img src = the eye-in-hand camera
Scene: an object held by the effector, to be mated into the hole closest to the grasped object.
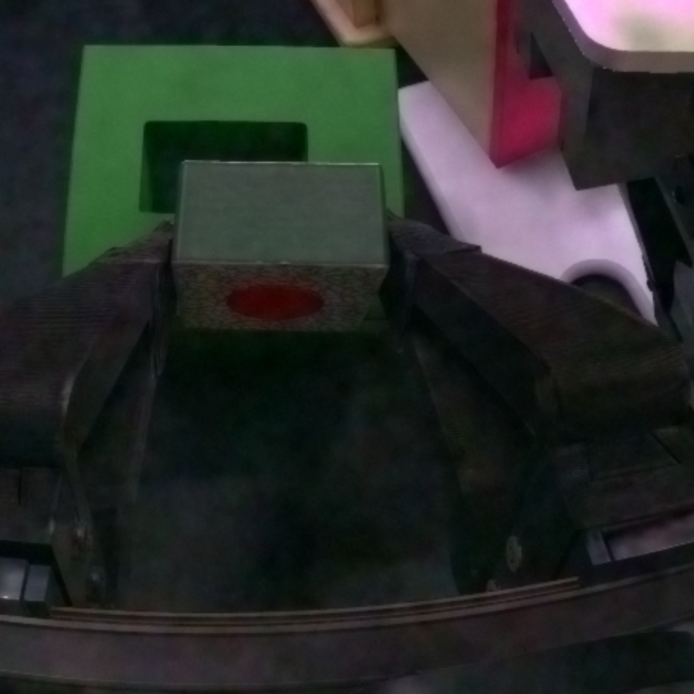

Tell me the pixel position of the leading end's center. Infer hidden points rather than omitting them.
[271, 284]
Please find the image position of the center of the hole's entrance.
[224, 167]
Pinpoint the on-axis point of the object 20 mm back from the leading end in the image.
[274, 248]
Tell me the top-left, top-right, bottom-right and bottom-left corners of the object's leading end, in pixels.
[188, 236], [354, 240], [358, 332], [182, 329]
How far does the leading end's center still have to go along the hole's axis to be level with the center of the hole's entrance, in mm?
3.0 mm
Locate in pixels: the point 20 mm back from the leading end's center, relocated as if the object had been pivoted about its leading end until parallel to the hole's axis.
[274, 270]
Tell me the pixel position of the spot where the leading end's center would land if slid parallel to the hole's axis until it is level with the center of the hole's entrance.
[270, 286]
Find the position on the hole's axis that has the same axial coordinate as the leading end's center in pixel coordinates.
[223, 163]
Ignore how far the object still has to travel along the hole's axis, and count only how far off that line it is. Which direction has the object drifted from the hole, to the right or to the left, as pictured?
It has drifted to the right.
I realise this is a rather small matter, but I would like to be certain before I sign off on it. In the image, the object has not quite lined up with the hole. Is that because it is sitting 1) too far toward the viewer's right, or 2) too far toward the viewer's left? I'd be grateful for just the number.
1
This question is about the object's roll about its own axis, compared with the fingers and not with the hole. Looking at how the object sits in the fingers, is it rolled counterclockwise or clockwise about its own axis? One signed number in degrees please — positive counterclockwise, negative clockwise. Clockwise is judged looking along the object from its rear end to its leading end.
-2
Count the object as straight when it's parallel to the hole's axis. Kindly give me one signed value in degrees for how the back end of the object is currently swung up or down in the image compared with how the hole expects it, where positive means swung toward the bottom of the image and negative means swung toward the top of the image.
-12°
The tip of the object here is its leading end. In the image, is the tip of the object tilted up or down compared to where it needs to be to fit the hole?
down
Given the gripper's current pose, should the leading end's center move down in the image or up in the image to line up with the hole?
up
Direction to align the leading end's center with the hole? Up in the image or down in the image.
up
